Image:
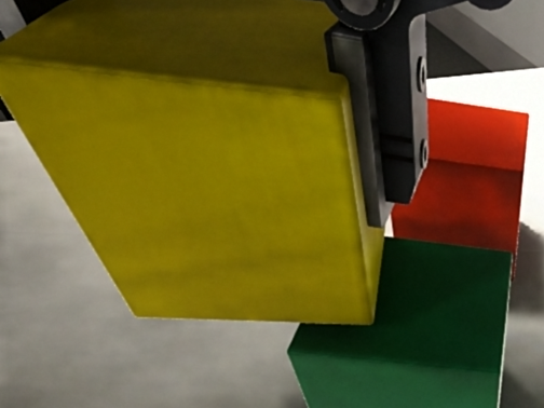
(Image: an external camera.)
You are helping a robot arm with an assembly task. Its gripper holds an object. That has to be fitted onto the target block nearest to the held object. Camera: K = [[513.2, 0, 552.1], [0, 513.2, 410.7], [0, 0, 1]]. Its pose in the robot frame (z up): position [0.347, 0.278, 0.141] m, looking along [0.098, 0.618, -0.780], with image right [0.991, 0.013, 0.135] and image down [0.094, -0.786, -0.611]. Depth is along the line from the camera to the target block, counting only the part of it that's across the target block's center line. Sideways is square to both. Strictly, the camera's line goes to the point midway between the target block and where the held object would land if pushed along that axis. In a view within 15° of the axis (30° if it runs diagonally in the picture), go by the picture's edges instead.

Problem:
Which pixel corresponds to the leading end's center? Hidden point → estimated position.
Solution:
[280, 258]
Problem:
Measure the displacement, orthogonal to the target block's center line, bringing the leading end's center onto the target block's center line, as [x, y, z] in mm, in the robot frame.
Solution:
[33.7, -3.5, 0.0]
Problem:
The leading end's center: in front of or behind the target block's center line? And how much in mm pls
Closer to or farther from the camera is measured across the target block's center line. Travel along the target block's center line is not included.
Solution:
15.6 mm behind
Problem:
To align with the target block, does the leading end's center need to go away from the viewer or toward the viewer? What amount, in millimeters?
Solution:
15.6 mm toward
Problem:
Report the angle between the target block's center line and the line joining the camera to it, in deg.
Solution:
50.3
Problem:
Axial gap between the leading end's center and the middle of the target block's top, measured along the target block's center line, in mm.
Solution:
3.8 mm
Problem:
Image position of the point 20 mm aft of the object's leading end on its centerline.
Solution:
[258, 182]
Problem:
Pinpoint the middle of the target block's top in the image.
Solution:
[413, 294]
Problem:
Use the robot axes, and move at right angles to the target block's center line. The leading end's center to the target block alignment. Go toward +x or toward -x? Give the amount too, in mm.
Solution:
33.7 mm +x
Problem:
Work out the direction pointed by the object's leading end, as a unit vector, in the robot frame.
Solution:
[-0.02, -0.02, -1.00]
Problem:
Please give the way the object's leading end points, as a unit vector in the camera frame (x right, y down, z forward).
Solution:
[-0.16, 0.63, 0.76]
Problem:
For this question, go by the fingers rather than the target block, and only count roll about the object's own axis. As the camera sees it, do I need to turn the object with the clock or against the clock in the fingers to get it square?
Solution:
with
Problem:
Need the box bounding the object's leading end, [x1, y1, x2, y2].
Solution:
[133, 199, 388, 326]
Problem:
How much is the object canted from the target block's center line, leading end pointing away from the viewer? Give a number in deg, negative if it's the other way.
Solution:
-0.8
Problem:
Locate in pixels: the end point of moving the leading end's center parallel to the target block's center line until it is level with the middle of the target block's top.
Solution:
[284, 270]
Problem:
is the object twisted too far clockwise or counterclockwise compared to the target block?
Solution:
counterclockwise
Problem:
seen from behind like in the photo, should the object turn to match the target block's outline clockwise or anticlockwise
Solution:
clockwise
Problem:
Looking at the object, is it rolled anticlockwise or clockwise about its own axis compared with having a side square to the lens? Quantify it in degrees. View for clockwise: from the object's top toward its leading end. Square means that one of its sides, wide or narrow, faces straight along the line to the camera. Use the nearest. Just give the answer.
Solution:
19.1° clockwise
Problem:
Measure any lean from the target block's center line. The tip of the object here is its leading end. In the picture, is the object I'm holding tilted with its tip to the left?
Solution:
Yes
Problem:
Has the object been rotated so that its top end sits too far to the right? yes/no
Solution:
yes
